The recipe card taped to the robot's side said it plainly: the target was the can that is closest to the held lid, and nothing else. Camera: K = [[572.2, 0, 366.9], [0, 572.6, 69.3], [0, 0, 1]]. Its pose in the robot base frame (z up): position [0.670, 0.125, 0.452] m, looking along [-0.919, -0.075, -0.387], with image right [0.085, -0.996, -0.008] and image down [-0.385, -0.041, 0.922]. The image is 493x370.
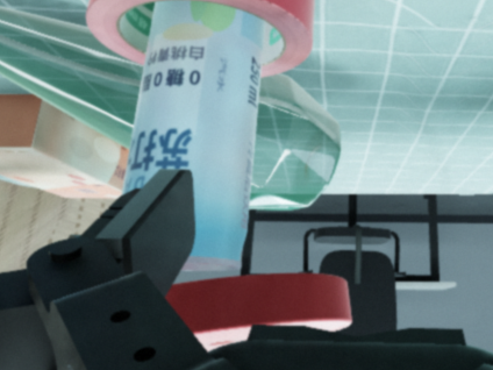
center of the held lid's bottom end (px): [219, 300]
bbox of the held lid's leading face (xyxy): [77, 272, 347, 323]
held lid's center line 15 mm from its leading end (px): [220, 344]
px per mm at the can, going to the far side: 0.2
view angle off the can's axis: 87°
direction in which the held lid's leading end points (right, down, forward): [-0.14, -0.87, 0.47]
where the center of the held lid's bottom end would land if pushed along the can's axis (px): [223, 265]
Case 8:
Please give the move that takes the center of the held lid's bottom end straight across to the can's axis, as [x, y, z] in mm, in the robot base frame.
[-11.7, 19.4, 0.0]
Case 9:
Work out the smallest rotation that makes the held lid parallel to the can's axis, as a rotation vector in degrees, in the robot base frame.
[-8, -6, 0]
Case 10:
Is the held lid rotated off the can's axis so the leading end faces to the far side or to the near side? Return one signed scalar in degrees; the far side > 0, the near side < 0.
7
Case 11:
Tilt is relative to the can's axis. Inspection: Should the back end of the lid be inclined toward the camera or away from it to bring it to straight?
The back end should be inclined 7° away from the camera.
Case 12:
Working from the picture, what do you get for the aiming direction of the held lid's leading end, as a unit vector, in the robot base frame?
[-0.10, 0.14, -0.98]
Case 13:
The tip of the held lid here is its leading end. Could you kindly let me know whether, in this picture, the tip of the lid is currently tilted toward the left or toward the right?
The tip is tilted toward the left.
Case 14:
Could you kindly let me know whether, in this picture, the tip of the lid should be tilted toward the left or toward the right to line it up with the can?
The tip should be tilted toward the right.
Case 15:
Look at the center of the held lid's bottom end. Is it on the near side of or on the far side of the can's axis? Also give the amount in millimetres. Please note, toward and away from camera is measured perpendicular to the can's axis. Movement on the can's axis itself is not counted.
Hard to tell from this view: somewhere between 34.0 mm to the near side and 6.0 mm to the near side. I'd look again from closer, or from another side.
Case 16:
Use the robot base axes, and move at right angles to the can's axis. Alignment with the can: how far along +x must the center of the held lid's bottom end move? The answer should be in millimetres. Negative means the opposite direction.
-11.7
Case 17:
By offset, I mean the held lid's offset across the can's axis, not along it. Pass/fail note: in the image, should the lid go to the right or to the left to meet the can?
To the left
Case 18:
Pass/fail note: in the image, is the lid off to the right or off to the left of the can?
Off to the right
